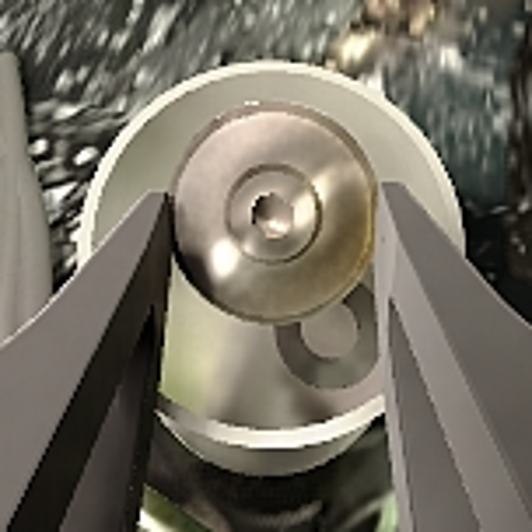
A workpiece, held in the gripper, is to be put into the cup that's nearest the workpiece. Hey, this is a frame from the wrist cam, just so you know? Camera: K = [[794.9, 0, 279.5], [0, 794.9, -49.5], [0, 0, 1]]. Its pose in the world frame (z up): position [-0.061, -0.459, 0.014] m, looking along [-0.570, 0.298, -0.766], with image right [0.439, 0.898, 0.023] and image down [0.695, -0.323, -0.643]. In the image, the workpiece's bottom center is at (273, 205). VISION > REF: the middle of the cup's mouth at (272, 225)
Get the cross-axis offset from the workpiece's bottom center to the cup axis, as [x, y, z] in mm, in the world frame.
[-0.4, 0.2, 0.0]

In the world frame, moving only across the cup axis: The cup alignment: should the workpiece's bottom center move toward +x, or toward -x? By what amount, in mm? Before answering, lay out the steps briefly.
Move to the right ≈ 0.0 mm, along [0.47, 0.88, 0.00]
Move further from the camera ≈ 0.5 mm, along [-0.88, 0.47, 0.00]
x: 0.0 × 0.47 + 0.5 × -0.88 = -0.4 mm
Answer: -x, 0.4 mm

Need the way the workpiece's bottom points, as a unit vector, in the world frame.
[-0.49, 0.26, -0.84]

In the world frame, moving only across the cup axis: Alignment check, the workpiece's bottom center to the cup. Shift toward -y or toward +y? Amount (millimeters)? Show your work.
Move to the right ≈ 0.0 mm, along [0.47, 0.88, 0.00]
Move further from the camera ≈ 0.5 mm, along [-0.88, 0.47, 0.00]
y: 0.0 × 0.88 + 0.5 × 0.47 = 0.2 mm
Answer: +y, 0.2 mm

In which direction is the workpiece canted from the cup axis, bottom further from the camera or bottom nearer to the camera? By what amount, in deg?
further, 33 degrees

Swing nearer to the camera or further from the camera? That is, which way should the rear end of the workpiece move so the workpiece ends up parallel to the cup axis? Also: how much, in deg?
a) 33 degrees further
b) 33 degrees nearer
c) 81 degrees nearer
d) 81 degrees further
a

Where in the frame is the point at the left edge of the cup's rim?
(93, 217)

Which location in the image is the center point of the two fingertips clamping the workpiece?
(273, 221)

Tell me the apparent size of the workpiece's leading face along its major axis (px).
215 px

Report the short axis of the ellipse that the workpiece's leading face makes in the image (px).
208 px

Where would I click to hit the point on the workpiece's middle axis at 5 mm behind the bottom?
(273, 212)

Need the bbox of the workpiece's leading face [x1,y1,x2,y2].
[169, 100, 377, 314]

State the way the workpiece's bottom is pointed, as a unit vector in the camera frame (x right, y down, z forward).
[0.00, 0.12, 0.99]

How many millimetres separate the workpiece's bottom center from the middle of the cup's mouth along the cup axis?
8.8 mm

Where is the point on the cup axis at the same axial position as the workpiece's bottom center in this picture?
(273, 202)

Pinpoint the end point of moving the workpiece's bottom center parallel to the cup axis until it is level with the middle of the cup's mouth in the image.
(272, 227)

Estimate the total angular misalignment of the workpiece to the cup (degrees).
33 degrees
